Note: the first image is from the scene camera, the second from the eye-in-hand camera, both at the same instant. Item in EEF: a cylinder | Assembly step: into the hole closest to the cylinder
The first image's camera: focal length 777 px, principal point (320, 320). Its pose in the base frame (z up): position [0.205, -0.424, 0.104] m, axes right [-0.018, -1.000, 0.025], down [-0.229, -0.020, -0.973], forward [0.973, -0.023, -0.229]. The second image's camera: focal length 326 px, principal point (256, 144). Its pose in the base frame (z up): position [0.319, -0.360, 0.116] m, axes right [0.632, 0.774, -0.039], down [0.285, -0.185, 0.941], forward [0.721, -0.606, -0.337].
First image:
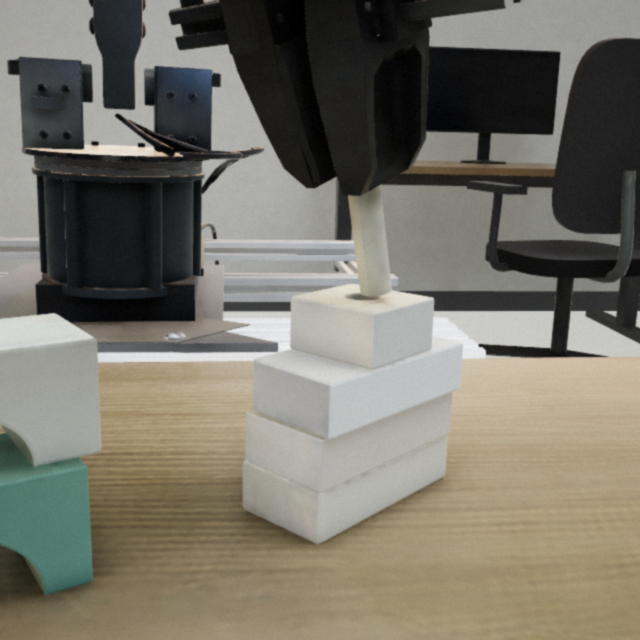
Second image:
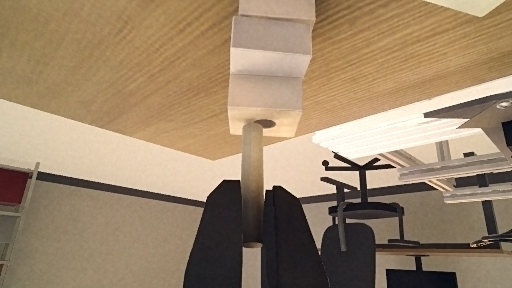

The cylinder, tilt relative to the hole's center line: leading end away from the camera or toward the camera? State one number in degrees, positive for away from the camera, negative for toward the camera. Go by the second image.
12

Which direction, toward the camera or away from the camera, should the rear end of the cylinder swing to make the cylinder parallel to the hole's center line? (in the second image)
away

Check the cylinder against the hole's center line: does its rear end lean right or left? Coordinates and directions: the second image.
right

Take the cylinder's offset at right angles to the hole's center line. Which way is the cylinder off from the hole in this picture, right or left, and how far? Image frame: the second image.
Left, 4.9 mm
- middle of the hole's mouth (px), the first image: (362, 296)
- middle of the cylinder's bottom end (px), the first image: (376, 290)
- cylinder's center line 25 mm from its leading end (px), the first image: (365, 202)
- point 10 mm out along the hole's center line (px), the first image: (363, 261)
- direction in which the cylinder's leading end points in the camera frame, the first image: [0.14, 0.92, 0.36]
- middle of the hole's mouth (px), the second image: (264, 124)
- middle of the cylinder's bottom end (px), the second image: (252, 128)
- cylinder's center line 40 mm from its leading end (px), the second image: (252, 220)
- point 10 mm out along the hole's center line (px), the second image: (263, 146)
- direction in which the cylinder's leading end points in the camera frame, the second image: [0.00, -0.85, 0.53]
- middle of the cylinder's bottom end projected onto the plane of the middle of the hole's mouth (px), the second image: (252, 123)
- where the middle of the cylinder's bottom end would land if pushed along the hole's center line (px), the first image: (375, 299)

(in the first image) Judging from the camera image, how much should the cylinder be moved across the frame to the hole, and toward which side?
3.8 mm toward the left

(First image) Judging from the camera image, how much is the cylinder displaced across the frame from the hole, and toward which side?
3.8 mm toward the right
